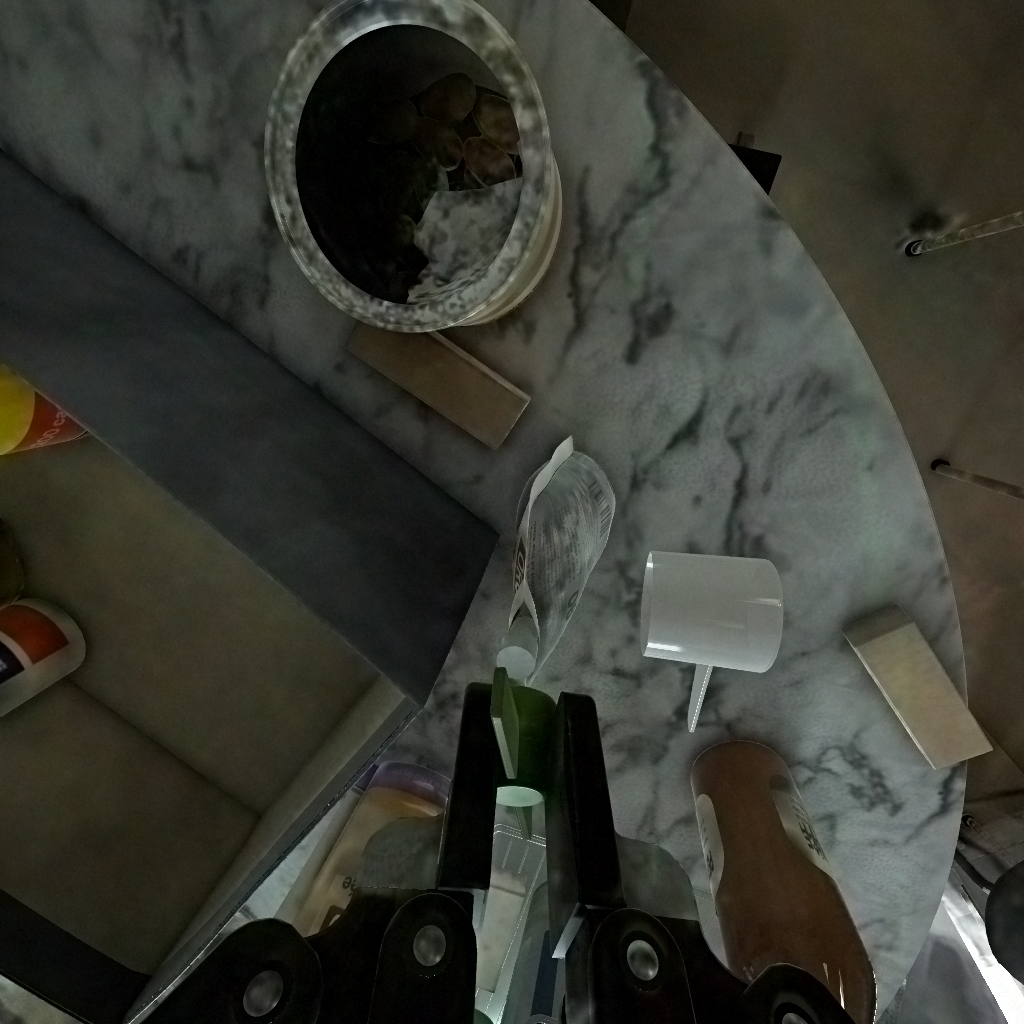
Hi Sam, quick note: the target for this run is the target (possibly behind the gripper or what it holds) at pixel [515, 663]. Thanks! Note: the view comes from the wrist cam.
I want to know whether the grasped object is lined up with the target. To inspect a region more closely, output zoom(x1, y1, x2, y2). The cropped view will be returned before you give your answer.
zoom(360, 580, 630, 850)
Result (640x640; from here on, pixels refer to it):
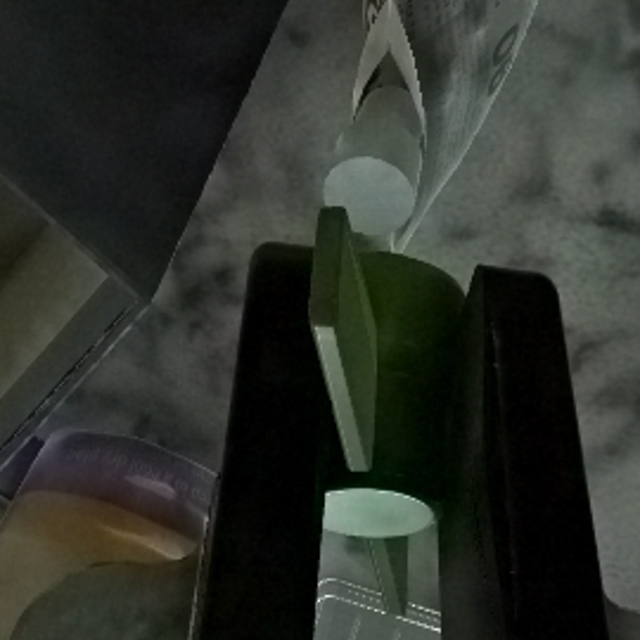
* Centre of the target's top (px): [368, 197]
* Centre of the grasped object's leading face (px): [376, 284]
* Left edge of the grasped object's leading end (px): [287, 274]
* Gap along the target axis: 13 mm
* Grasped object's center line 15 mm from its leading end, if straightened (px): [348, 403]
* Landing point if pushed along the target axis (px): [395, 201]
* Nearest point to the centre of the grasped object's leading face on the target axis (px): [347, 278]

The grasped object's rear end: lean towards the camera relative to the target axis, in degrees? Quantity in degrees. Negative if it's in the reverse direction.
-21

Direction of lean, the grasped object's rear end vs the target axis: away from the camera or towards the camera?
Away

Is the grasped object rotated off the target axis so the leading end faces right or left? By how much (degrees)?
10° left
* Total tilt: 23°
